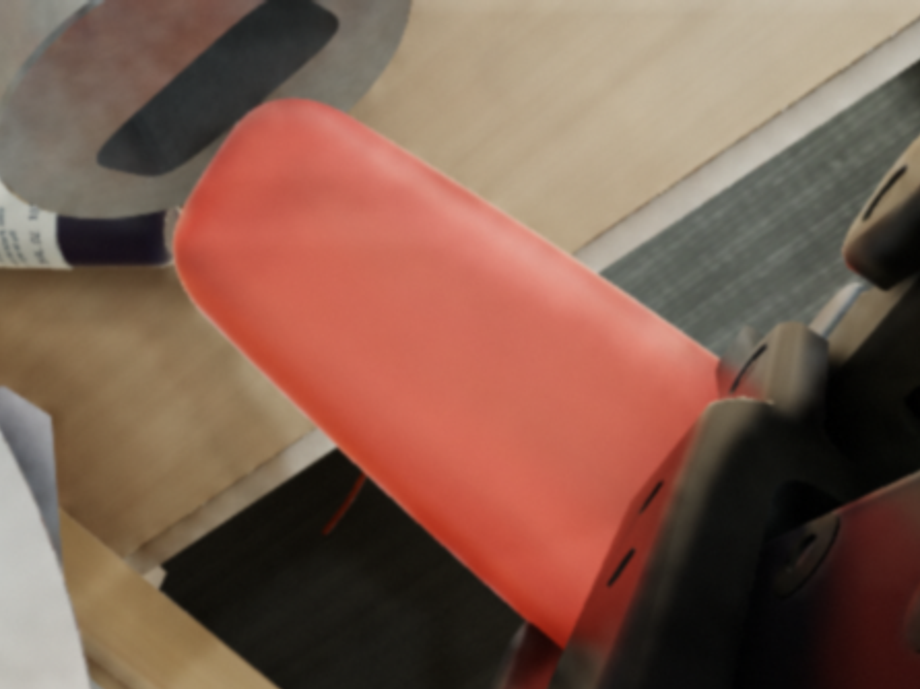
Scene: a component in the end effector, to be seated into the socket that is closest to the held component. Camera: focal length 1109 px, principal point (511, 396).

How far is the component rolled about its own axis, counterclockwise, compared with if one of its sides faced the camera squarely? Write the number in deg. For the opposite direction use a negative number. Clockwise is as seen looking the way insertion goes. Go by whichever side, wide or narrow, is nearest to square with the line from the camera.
9
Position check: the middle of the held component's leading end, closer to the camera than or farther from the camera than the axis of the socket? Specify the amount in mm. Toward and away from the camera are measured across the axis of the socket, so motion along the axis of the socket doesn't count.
10 mm farther
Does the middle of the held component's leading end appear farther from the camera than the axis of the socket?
yes
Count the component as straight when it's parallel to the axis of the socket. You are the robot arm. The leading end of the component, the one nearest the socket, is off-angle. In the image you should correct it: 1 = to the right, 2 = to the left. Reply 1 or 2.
1
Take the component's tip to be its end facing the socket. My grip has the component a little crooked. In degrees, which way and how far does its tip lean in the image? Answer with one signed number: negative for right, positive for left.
20°
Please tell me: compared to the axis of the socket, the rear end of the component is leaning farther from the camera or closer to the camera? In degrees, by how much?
9° closer
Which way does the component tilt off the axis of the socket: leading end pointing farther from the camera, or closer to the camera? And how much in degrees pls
9° farther
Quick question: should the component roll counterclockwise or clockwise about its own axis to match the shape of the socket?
counterclockwise
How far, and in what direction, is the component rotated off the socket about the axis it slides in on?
6 degrees clockwise
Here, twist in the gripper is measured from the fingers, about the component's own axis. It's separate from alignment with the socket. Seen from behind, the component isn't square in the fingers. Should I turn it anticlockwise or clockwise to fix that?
anticlockwise
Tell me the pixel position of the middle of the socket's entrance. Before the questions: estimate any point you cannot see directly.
(217, 92)
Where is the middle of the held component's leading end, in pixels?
(222, 170)
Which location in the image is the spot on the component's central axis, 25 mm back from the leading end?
(343, 266)
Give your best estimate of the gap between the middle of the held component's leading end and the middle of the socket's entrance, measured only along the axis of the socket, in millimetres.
6
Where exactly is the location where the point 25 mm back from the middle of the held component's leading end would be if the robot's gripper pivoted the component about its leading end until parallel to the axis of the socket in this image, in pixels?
(301, 310)
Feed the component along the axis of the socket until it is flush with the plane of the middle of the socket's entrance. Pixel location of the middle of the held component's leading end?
(203, 137)
